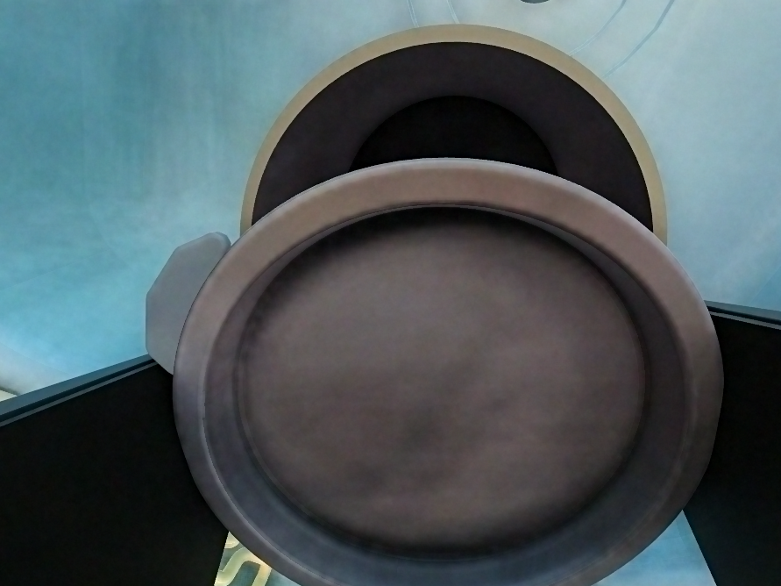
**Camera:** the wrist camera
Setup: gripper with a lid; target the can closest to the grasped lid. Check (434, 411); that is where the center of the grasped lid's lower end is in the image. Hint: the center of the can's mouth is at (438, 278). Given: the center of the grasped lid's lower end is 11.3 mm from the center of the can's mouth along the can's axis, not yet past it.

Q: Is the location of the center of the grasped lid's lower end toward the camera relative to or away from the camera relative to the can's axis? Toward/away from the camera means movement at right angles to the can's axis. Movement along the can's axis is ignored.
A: away
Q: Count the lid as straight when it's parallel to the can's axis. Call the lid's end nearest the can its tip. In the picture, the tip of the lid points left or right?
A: left
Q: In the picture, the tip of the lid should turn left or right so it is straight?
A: right
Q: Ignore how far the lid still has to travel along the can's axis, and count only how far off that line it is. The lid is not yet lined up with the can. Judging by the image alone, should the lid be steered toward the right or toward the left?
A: Toward the left
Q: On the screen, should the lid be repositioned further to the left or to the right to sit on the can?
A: It should be repositioned further to the left.
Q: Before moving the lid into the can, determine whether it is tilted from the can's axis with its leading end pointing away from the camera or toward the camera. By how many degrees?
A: away, 3°
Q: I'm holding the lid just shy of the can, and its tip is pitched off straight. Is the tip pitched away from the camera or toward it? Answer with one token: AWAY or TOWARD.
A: AWAY
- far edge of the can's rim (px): (420, 433)
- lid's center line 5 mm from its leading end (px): (436, 432)
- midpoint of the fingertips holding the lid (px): (425, 329)
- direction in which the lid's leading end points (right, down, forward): [0.05, -0.39, 0.92]
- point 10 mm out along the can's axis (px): (434, 301)
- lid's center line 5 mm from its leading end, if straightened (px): (432, 433)
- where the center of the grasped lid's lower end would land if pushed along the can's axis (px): (438, 371)
